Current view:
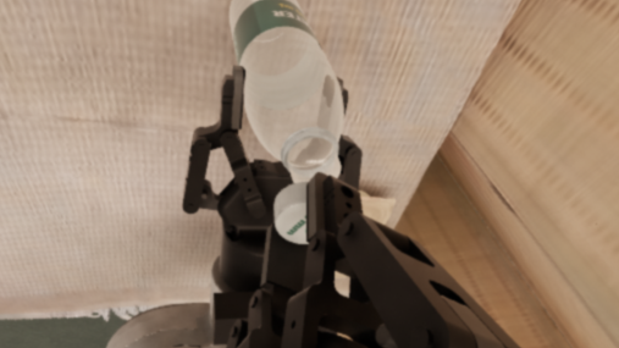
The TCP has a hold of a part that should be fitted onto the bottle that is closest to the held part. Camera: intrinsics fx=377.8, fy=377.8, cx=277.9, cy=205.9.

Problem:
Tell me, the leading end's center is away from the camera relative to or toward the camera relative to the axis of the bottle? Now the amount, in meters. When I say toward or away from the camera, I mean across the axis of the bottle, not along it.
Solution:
0.001 m away
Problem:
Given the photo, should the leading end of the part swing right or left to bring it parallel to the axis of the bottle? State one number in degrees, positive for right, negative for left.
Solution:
-8
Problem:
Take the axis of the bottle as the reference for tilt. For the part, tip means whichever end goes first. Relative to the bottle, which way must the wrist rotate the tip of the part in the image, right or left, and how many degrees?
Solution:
Left, 8 degrees
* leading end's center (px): (305, 204)
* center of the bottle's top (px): (316, 172)
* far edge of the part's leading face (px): (312, 225)
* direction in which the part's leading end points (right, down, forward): [0.01, -0.72, 0.70]
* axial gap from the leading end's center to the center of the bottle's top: 0.019 m
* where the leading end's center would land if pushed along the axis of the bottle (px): (298, 178)
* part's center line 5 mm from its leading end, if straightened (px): (307, 212)
